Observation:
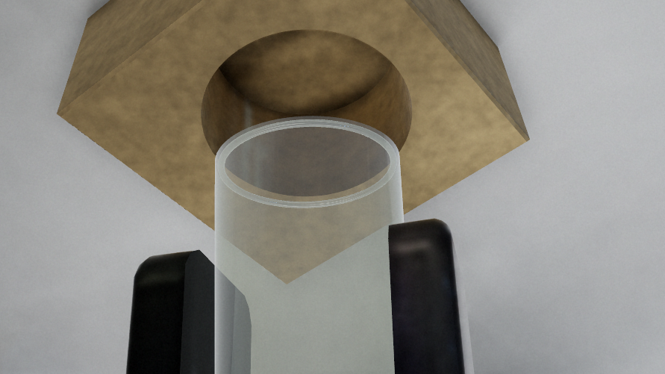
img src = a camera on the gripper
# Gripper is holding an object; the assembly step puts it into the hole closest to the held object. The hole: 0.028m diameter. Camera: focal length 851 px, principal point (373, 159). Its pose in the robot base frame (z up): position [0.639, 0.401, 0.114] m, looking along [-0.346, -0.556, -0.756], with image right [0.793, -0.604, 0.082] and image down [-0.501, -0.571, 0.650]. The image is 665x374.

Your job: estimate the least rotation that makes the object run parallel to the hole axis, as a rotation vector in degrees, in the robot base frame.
[-16, 13, 0]

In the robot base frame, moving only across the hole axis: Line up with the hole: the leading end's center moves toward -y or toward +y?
+y

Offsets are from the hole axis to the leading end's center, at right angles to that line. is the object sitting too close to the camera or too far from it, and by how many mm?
too far from the camera, 3 mm

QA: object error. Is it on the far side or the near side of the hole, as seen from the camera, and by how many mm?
Far side, 3 mm

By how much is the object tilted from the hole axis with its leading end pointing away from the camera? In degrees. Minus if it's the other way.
-21

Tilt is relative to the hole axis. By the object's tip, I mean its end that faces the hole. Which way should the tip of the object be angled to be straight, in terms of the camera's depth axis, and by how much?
Away from the camera, 21°
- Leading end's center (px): (308, 164)
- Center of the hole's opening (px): (307, 119)
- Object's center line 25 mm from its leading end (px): (314, 352)
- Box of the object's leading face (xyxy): [214, 115, 398, 204]
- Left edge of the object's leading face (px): (215, 167)
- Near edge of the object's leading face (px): (306, 115)
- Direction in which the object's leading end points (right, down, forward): [-0.07, -0.88, 0.48]
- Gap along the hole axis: 0.5 cm
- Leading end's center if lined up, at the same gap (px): (308, 145)
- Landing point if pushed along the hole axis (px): (307, 138)
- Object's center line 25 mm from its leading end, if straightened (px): (313, 314)
